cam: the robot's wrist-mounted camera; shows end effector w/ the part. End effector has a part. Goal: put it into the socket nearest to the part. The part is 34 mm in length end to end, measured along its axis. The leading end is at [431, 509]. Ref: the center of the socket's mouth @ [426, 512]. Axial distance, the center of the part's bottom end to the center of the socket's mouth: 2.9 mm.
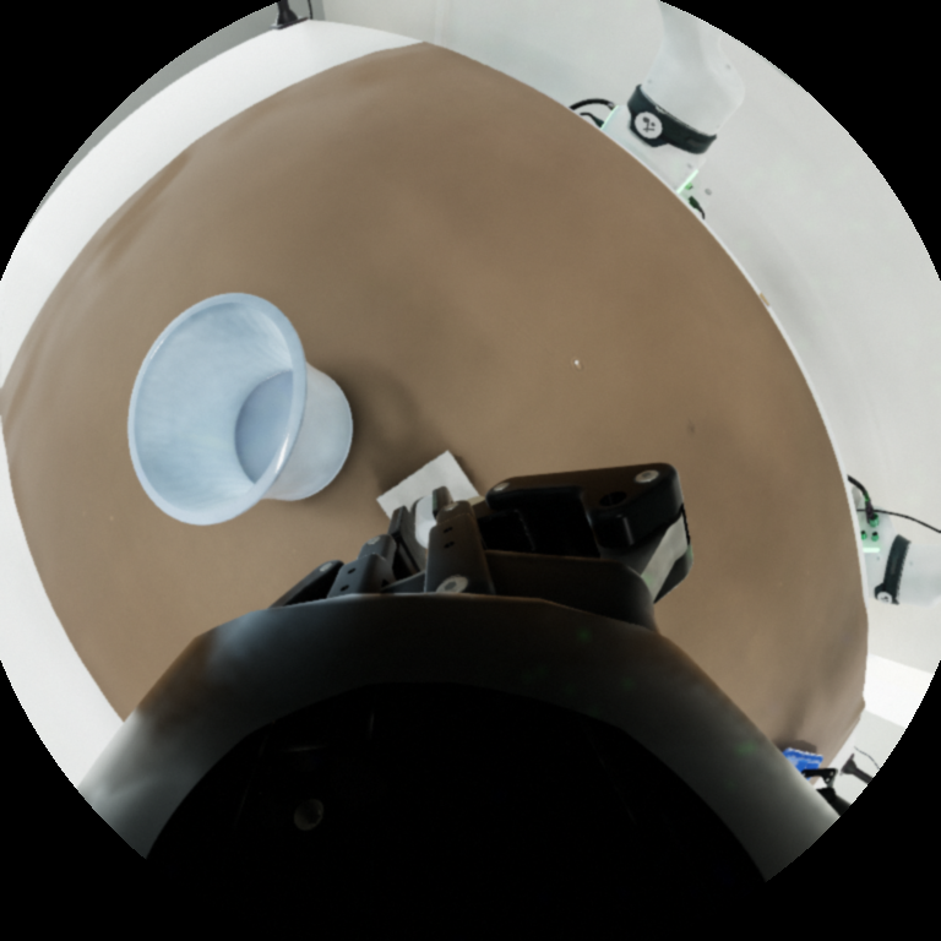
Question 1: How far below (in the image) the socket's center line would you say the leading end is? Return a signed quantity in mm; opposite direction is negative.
-2.0
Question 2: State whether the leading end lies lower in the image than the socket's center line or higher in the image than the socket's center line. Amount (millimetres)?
higher, 2.0 mm
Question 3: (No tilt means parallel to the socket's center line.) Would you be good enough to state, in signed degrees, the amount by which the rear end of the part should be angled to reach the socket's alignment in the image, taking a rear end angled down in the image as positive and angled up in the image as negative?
-14°
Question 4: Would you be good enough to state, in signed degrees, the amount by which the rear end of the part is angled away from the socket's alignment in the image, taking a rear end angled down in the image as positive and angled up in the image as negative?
+14°
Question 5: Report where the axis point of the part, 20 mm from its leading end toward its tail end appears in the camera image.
[432, 523]
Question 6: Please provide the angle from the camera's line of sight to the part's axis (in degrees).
19°
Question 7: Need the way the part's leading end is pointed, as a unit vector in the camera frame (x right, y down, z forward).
[-0.13, -0.21, 0.97]
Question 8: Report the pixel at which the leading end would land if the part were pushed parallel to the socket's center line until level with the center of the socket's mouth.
[431, 508]
